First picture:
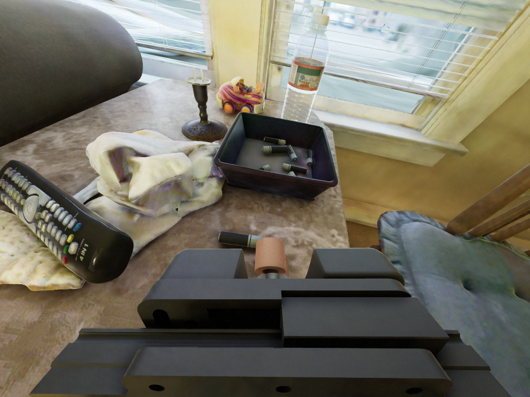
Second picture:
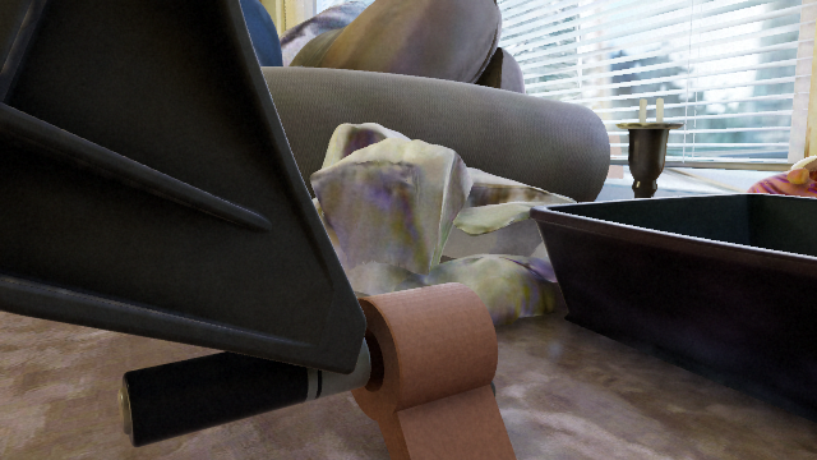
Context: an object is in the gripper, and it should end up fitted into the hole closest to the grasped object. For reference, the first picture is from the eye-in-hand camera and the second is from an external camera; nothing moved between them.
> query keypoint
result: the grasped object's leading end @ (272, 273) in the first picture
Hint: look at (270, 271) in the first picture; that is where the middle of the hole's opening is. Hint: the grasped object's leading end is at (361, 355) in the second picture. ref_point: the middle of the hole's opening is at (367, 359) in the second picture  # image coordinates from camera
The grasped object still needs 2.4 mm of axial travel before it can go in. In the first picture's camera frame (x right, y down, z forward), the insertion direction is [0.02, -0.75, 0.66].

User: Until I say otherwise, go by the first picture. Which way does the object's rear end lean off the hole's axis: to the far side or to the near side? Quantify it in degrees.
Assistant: 1 deg to the far side
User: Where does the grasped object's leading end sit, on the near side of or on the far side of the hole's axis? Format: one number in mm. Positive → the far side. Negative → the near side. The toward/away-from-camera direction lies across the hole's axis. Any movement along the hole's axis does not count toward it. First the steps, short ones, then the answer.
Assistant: The first picture: leading end at (272, 273), hole at (270, 271)
The second picture: leading end at (361, 355), hole at (367, 359)
Let g be the gap along the axis, d the offset away from the first picture's camera, and s the offset to the right in the first picture
s ≈ 1.8 mm
In the first picture it looks 1.7 mm out along the axis: 0.95 g + 0.31 d = 1.7
In the second picture it looks -1.3 mm across the axis (down is positive): 0.96 d + 0.26 s = -1.3
Solving: g = 2.4 mm, d = -1.8 mm
Answer: -1.8
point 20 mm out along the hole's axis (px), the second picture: (287, 378)
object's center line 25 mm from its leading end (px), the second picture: (256, 380)
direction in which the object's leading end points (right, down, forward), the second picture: [0.84, -0.09, 0.54]
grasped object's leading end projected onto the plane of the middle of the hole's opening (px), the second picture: (370, 352)
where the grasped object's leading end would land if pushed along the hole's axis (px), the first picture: (272, 271)
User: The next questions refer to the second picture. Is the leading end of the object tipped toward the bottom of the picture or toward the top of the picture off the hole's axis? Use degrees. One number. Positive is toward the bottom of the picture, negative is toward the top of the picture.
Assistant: -1
